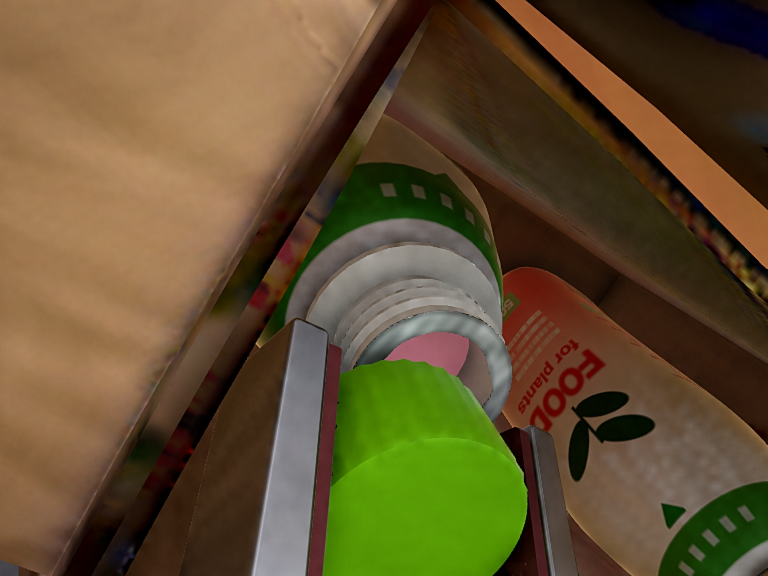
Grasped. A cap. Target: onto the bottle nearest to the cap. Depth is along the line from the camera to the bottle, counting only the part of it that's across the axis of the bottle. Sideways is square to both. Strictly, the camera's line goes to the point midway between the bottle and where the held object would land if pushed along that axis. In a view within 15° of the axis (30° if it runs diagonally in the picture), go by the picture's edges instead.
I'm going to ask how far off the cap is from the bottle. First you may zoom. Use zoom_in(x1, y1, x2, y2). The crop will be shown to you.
zoom_in(120, 116, 580, 576)
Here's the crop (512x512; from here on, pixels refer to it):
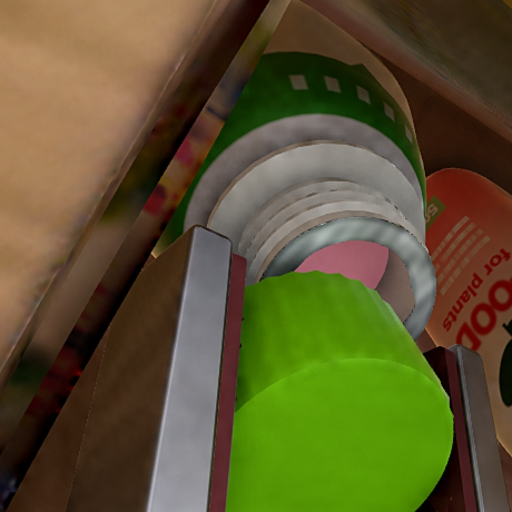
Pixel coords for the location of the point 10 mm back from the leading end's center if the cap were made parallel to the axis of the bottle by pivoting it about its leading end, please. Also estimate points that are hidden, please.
(309, 428)
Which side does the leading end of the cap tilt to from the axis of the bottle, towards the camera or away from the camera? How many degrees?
3° towards
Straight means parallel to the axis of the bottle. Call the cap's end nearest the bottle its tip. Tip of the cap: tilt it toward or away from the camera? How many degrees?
Away, 3°
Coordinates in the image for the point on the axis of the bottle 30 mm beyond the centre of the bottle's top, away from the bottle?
(439, 470)
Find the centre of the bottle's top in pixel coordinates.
(346, 303)
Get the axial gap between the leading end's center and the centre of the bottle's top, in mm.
3.4
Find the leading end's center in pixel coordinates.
(290, 376)
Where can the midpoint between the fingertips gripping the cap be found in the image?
(310, 328)
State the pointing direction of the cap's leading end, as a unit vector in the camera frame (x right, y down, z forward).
[-0.28, -0.41, 0.87]
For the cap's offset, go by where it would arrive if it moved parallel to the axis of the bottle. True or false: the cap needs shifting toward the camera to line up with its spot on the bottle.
True
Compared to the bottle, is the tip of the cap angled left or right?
Left.
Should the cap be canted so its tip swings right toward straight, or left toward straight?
Right
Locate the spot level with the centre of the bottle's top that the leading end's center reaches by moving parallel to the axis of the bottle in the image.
(284, 360)
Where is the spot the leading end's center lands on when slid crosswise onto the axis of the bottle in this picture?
(354, 318)
